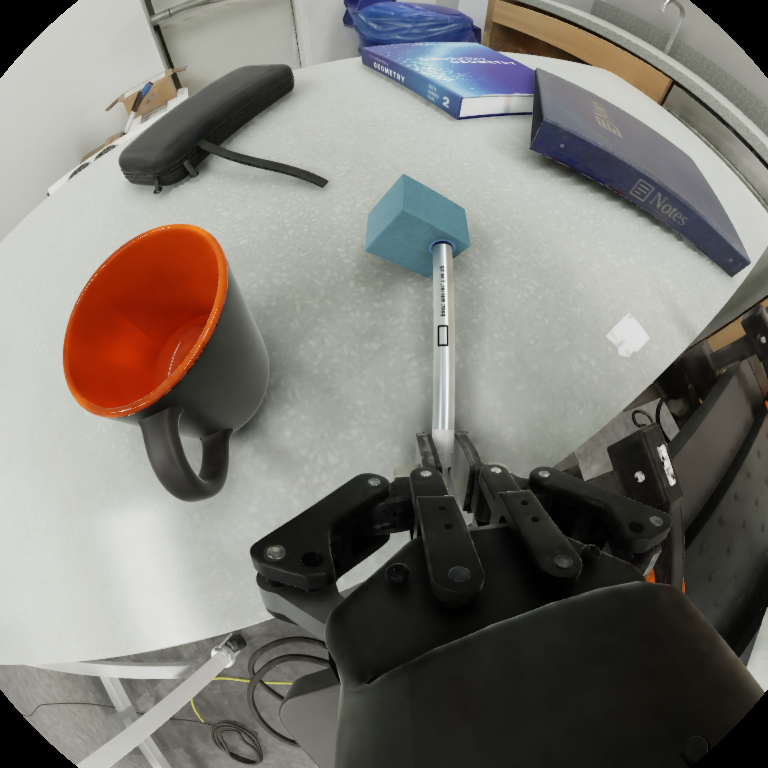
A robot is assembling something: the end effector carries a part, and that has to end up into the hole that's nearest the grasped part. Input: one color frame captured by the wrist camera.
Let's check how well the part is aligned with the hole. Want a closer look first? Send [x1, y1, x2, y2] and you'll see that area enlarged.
[400, 210, 500, 310]
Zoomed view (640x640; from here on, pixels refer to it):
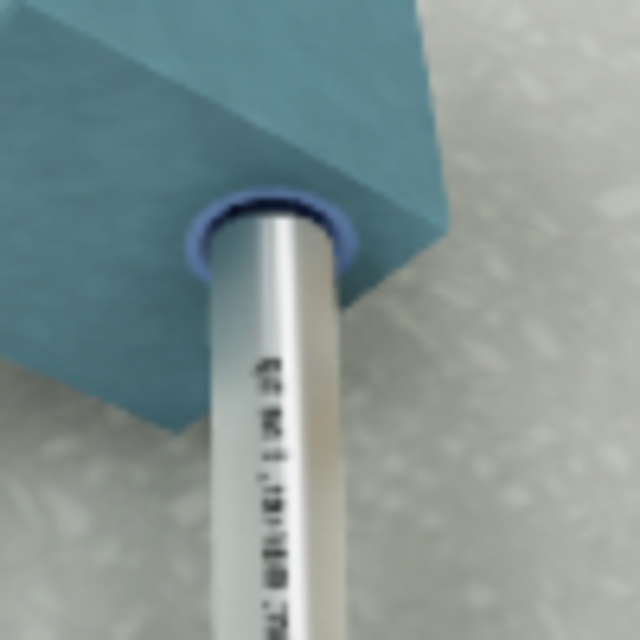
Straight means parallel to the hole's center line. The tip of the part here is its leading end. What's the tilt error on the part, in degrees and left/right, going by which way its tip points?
1.7° right
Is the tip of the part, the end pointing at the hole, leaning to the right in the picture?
Yes
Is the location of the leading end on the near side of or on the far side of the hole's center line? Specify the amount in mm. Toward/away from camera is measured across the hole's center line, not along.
3 mm to the near side
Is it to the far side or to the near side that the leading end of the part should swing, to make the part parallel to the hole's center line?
Far side
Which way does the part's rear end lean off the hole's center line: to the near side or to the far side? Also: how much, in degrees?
10.3° to the far side
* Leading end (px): (270, 238)
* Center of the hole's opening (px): (270, 246)
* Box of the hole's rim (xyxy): [199, 198, 342, 291]
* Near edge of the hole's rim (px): (266, 198)
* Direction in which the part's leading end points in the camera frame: [0.03, -0.99, 0.15]
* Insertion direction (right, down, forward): [0.04, -0.95, 0.32]
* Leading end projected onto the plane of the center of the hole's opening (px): (269, 222)
